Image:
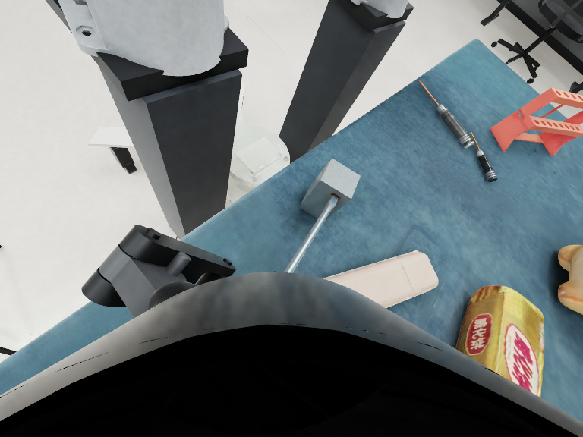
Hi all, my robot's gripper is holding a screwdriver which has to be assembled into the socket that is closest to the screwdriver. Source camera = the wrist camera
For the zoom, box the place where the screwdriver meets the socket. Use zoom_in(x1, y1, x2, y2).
zoom_in(310, 160, 410, 260)
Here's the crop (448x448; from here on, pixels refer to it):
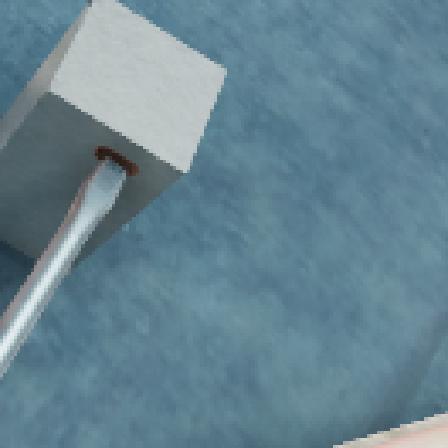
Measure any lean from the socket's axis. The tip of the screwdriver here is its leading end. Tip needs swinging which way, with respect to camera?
Toward the camera.
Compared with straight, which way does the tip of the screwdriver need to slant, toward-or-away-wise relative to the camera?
Toward the camera
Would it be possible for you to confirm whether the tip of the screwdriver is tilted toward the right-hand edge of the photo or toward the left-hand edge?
It is tilted toward the right-hand edge.
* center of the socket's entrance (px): (116, 161)
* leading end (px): (116, 164)
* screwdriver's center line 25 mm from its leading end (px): (71, 237)
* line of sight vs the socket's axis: 52 degrees
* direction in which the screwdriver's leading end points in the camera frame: [0.48, -0.66, 0.57]
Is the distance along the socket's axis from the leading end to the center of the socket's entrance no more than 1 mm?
yes
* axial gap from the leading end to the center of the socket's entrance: 1 mm
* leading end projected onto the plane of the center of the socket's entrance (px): (117, 162)
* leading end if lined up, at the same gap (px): (115, 163)
